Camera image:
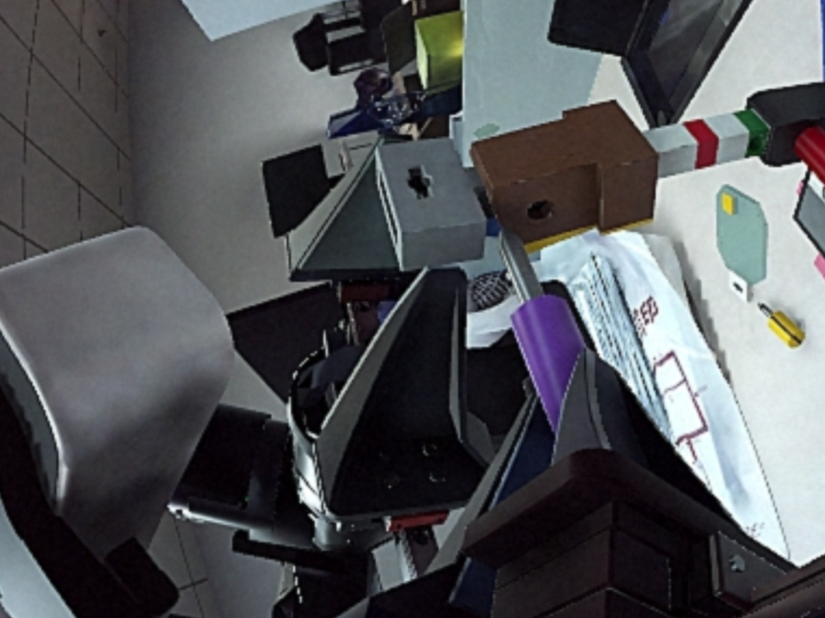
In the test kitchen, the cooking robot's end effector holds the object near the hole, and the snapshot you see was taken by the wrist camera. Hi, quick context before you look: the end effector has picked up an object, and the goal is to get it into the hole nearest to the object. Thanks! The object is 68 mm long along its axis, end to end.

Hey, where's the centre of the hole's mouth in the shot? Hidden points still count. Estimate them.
[540, 211]

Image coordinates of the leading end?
[504, 231]

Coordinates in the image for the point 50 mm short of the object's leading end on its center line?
[564, 375]

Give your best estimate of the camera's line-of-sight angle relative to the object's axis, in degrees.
51 degrees

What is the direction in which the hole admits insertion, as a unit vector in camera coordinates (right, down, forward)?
[-0.32, -0.79, 0.52]

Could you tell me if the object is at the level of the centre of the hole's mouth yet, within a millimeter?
No

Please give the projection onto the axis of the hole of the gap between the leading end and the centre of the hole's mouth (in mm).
4.3 mm

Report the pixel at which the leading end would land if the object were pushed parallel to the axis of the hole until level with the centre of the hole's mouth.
[500, 222]

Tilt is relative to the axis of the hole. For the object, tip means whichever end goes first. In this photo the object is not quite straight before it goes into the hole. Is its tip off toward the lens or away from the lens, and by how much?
Toward the lens, 4°

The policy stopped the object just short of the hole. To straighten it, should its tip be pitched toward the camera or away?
Its tip should be pitched away from the camera.

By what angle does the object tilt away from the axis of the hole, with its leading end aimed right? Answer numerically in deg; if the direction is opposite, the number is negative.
+1
